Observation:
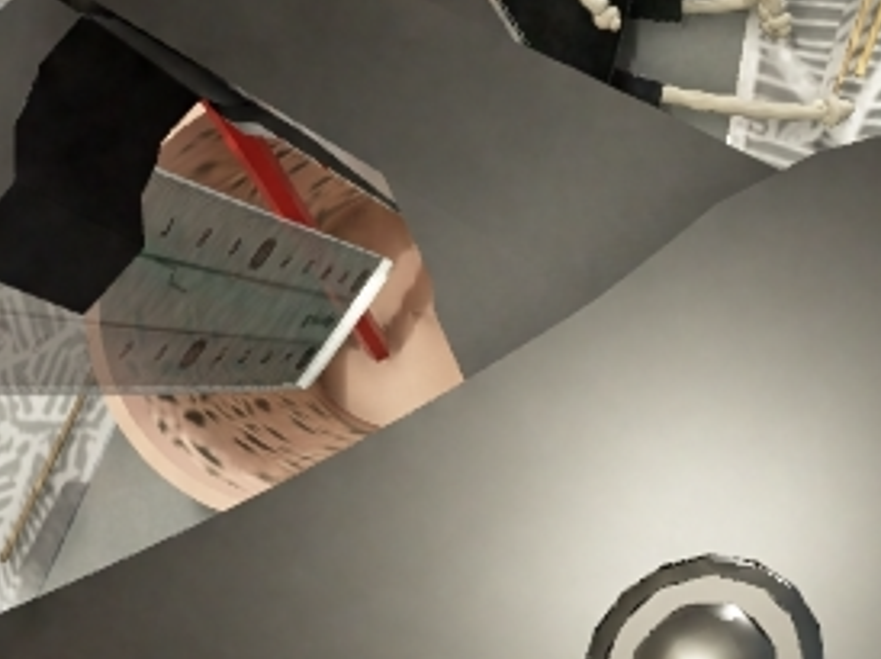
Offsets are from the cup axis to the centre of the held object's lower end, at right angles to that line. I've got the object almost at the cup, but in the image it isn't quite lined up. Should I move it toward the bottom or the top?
top
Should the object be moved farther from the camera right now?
Yes
